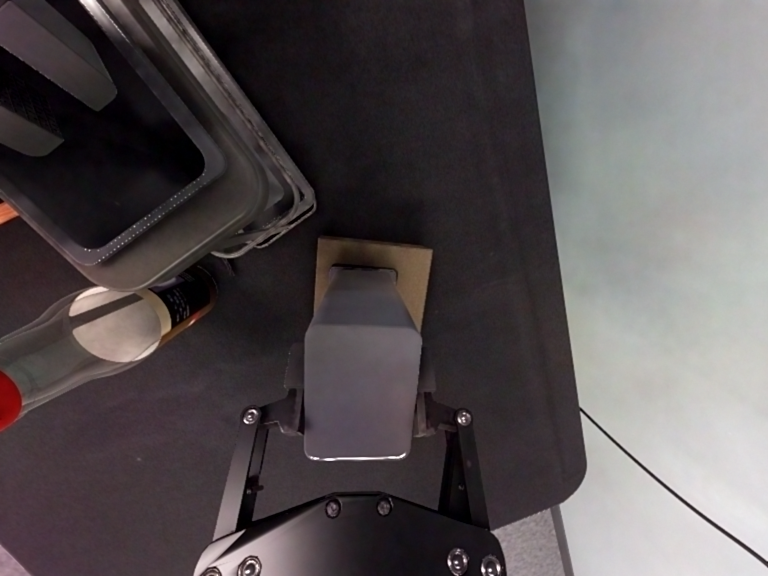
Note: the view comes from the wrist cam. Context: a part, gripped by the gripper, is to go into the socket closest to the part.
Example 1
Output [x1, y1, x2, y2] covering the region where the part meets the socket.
[220, 190, 490, 460]
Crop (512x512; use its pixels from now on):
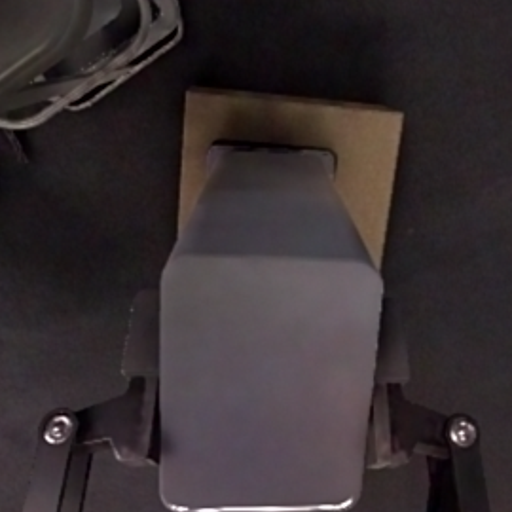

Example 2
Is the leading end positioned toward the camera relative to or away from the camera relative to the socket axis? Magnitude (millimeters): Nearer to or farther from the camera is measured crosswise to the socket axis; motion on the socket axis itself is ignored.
0.2 mm away

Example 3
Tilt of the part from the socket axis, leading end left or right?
right

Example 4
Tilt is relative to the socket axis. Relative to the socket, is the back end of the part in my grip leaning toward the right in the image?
No

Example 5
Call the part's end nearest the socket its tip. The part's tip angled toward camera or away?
away

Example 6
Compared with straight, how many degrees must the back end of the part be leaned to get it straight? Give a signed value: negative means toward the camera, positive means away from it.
+2°

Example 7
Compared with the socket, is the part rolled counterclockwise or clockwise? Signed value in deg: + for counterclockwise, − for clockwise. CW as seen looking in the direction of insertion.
3

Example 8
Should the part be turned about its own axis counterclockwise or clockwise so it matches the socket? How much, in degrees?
3 degrees clockwise
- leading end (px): x=267, y=223
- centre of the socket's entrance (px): x=268, y=219
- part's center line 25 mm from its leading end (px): x=267, y=242
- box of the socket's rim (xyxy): [200, 137, 339, 293]
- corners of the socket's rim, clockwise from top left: x=210, y=137, x=339, y=149, x=321, y=293, x=200, y=288
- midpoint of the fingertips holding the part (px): x=269, y=322
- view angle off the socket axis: 18 degrees
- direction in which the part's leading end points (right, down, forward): [-0.08, -0.22, 0.97]

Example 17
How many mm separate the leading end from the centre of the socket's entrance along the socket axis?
Unclear from this far: about 0 to 9 mm. A closer look would help.
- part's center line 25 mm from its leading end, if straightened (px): x=272, y=244
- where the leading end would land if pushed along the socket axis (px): x=267, y=220
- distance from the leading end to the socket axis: 0.7 mm
